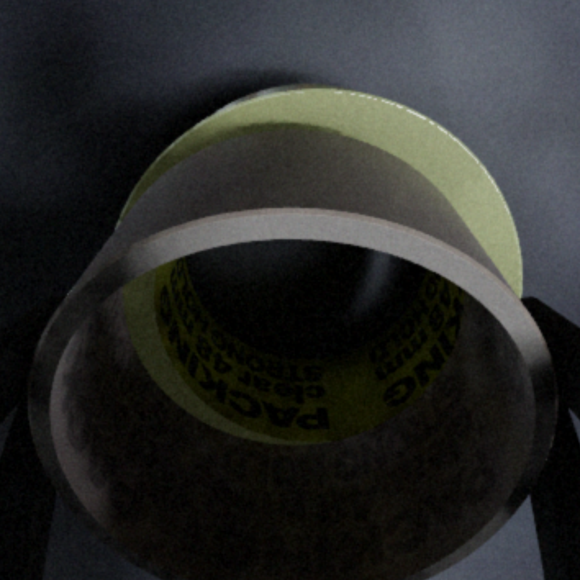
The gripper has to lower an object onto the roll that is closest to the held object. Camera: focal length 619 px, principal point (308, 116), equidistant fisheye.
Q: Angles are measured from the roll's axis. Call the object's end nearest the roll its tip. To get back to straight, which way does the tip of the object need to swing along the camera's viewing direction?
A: Away from the camera

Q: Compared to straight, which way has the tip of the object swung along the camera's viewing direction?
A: Toward the camera

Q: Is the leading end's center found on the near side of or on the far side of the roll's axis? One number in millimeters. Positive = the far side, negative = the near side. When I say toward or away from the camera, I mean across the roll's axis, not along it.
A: -1.0

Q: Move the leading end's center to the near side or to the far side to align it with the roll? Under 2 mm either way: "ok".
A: ok

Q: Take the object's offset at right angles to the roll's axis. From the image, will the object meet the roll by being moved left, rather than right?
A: No

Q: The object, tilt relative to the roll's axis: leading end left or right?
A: right

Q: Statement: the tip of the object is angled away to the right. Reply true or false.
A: true

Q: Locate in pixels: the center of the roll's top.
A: (318, 306)

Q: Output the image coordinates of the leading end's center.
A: (293, 315)

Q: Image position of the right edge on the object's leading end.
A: (480, 293)

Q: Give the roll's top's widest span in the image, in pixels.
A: 420 px

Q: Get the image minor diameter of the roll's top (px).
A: 385 px

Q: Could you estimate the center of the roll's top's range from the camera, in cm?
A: 14.5 cm

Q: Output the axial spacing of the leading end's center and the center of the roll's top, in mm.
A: 6.5 mm

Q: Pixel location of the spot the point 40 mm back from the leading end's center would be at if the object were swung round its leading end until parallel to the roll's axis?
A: (299, 409)

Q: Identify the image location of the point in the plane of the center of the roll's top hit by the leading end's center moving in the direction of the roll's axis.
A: (292, 305)
